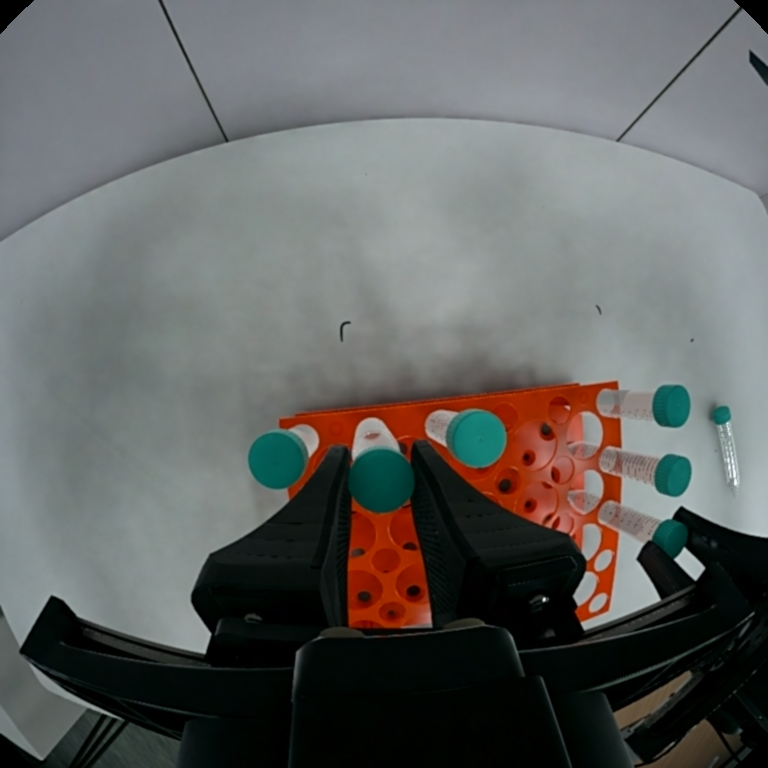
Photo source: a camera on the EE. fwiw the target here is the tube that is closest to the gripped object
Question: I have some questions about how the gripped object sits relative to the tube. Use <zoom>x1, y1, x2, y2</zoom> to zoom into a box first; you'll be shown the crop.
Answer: <zoom>310, 400, 450, 540</zoom>
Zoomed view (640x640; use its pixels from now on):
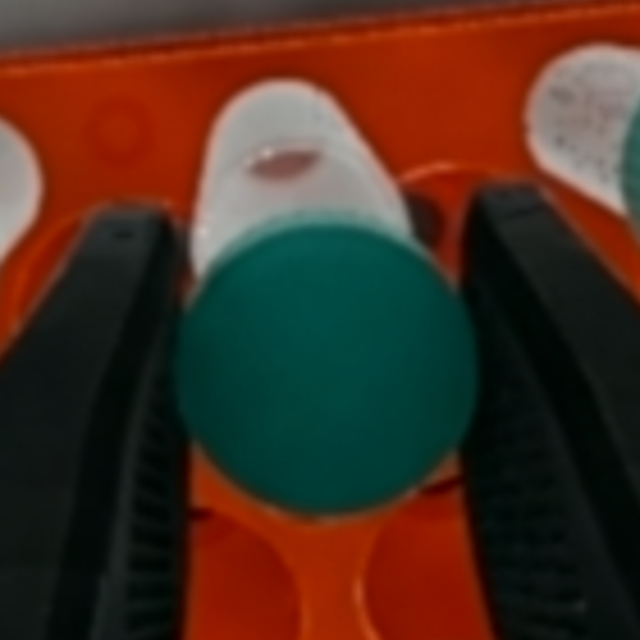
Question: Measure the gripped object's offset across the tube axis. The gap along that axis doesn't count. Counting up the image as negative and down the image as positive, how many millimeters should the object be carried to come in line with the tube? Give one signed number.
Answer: -7.4 mm
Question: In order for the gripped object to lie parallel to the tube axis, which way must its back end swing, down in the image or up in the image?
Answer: down
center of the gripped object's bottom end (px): (323, 350)
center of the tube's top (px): (301, 243)
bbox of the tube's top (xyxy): [192, 135, 410, 349]
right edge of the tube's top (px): (411, 242)
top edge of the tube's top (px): (301, 134)
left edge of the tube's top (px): (191, 243)
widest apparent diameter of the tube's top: 220 px
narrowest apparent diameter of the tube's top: 213 px
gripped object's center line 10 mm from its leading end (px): (327, 373)
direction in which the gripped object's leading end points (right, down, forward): [-0.04, 0.10, 0.99]
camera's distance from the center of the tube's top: 12.6 cm
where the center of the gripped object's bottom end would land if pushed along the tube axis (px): (320, 336)
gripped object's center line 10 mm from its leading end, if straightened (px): (330, 383)
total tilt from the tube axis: 4.0 degrees
